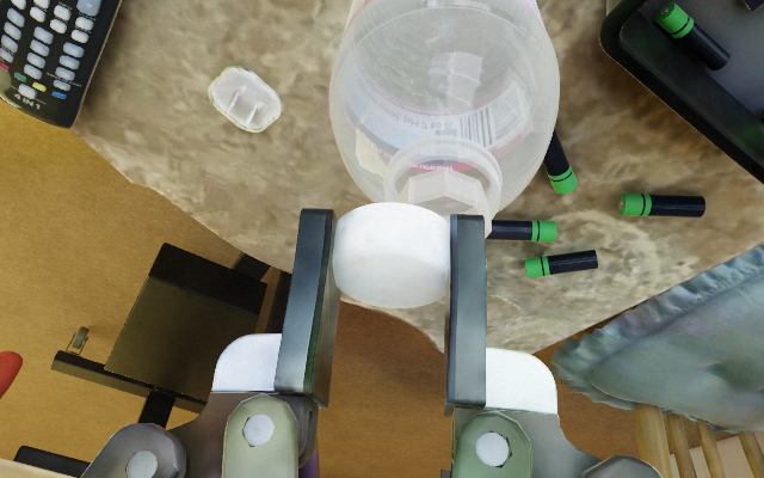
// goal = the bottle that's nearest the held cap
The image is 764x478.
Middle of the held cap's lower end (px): [394, 239]
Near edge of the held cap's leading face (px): [393, 201]
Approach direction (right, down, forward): [0.07, -0.71, 0.70]
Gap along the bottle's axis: 3.1 mm
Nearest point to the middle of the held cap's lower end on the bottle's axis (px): [441, 238]
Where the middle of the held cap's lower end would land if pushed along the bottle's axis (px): [395, 229]
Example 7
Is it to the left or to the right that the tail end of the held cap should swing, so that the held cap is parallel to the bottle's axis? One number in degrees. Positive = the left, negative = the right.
0
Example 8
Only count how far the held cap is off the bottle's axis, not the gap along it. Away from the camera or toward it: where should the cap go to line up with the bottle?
Toward it
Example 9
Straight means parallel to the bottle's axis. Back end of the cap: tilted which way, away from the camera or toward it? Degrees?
Away from the camera, 11°
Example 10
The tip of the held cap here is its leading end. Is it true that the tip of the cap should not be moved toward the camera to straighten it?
Yes
